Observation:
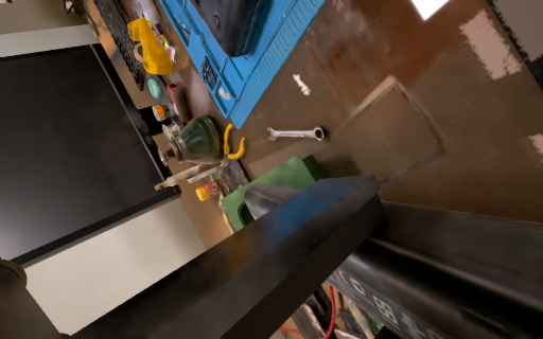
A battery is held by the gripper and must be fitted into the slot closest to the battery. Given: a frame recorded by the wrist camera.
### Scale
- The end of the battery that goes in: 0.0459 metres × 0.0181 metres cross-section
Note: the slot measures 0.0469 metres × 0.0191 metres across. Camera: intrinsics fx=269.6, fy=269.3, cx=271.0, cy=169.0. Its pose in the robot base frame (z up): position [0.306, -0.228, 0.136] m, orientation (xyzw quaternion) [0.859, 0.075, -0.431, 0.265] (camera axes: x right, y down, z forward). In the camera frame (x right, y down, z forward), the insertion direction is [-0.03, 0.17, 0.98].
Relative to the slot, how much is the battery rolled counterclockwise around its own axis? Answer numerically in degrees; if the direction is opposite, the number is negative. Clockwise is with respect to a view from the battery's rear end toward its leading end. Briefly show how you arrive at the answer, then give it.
Across its leading end, its midline runs from (253, 217) to (272, 205)
Matched to the slot, that would run from (253, 217) to (272, 205)
So it's rolled about 0°
Answer: 0
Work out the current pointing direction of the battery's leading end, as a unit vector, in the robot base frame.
[-0.86, -0.47, -0.20]
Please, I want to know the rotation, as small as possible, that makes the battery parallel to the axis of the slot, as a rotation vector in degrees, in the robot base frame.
[3, -12, 15]
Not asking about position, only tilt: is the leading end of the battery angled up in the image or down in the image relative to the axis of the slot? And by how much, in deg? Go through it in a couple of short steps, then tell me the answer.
Leading end at (262, 211)
50 mm back along its center line: (286, 222)
If it were straight, that would be at (262, 210)
The difference has a component of 12.5 px down in the image
At about 1.64 px/mm, that's 12.5 / 1.64 = 7.6 mm
Its rear end leans asin(7.6 / 50) = 9° that way, so its leading end points up in the image
Answer: Up, 9 deg
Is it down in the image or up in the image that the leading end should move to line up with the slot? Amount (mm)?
Down, 12.1 mm
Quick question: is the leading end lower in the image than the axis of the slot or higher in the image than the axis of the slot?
Higher
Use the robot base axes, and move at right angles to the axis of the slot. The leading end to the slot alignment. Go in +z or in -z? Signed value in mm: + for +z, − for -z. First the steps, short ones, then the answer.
Move right ≈ -4.8 mm, along [0.60, -0.12, -0.79]
Move down in the image ≈ 12.1 mm, along [0.47, -0.75, 0.47]
z: -4.8 × -0.79 + 12.1 × 0.47 = 9.5 mm
Answer: +9.5
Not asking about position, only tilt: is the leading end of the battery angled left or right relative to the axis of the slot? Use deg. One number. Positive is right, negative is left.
-18
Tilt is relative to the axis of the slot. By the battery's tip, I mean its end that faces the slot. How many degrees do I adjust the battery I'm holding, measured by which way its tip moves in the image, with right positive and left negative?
18°
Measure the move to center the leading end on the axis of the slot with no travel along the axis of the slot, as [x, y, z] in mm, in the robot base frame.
[2.8, -8.5, 9.4]
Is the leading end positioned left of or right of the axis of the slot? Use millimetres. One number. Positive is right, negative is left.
+4.8
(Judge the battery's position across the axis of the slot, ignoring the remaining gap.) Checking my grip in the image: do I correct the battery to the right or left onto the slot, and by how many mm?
Left, 4.8 mm
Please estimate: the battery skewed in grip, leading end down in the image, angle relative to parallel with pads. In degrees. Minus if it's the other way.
+2
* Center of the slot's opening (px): (256, 226)
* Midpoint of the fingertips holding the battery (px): (390, 272)
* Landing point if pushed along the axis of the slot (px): (262, 211)
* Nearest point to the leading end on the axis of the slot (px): (256, 227)
